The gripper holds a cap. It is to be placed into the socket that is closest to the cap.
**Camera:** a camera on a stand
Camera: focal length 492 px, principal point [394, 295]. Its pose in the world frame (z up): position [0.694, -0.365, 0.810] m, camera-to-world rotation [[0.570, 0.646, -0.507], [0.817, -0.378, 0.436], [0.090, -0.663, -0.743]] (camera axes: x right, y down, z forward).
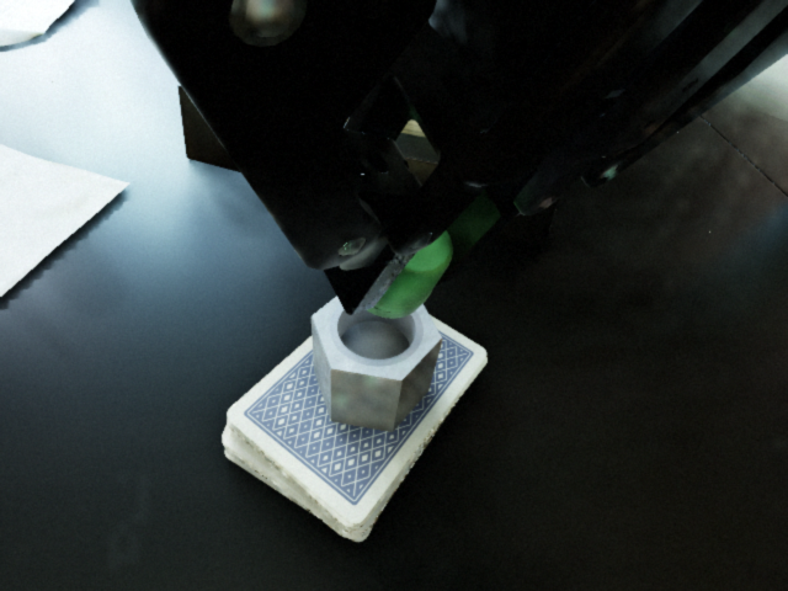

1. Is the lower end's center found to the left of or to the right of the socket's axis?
right
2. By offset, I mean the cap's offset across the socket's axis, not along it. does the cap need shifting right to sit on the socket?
no
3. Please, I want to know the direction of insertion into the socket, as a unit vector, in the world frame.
[0.00, 0.00, -1.00]
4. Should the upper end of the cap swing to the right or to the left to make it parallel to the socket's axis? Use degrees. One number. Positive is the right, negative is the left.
-14
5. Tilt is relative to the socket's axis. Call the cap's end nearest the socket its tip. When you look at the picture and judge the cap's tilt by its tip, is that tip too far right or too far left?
The tip is too far left.
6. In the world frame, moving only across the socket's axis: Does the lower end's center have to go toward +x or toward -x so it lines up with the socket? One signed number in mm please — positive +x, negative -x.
-2.2
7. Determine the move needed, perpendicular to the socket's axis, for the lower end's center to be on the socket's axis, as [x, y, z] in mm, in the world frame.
[-2.2, 0.1, 0.0]
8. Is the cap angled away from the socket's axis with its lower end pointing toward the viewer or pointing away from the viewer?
away
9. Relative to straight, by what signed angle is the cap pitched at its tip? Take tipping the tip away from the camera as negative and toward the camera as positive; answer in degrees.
-8°
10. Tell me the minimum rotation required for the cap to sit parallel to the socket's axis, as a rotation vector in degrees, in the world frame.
[6, -14, 0]
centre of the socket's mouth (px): [376, 326]
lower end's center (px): [385, 282]
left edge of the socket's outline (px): [337, 322]
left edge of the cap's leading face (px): [345, 272]
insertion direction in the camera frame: [-0.09, 0.66, 0.74]
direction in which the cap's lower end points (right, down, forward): [-0.31, 0.52, 0.80]
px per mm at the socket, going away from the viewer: 2.3
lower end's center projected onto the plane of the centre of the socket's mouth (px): [380, 331]
